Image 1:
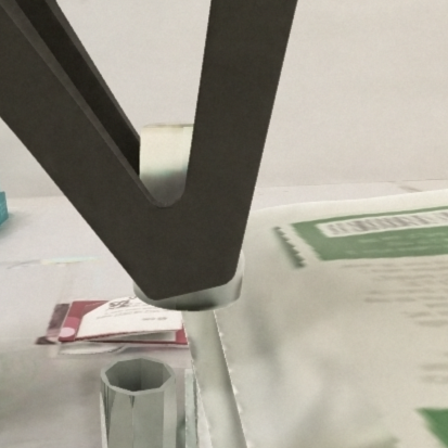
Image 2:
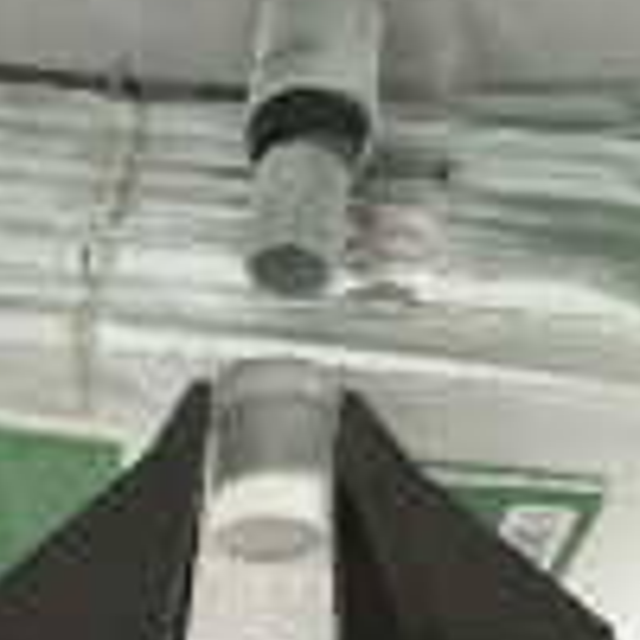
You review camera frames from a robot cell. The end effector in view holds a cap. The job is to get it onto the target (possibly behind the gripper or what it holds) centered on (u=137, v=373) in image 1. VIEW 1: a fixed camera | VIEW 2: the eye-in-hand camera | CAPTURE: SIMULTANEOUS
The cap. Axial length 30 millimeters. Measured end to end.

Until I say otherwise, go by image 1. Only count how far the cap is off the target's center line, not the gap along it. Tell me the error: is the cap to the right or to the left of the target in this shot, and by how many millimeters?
To the right, 9.6 millimeters
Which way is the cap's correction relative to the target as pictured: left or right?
Left
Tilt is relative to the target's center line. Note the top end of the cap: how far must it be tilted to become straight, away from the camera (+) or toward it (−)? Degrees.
-2°
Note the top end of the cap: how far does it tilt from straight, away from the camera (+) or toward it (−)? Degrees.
2°
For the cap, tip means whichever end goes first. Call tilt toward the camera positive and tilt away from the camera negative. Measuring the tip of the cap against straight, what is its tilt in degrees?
+2°
